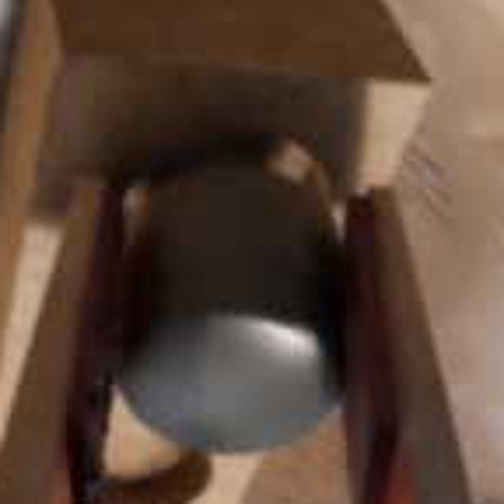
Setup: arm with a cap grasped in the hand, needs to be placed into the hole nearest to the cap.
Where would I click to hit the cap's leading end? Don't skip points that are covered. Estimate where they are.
x=234, y=249
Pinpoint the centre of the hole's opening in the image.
x=224, y=216
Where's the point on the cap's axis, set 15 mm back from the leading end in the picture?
x=232, y=324
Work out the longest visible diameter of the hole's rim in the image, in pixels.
214
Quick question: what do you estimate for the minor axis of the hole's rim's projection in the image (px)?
151
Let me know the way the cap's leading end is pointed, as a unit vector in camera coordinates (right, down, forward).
[0.03, -0.60, 0.80]
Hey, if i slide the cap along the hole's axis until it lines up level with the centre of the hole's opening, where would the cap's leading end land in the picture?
x=223, y=216
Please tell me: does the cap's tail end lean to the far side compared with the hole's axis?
No
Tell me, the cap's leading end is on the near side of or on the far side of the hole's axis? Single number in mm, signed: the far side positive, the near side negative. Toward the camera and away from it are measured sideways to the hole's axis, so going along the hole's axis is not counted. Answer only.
0
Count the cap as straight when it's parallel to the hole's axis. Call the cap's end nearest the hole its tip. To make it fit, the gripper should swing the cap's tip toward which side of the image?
Left
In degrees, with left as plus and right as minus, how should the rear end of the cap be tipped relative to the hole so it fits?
-12.3°
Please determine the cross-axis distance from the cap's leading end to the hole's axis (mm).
0
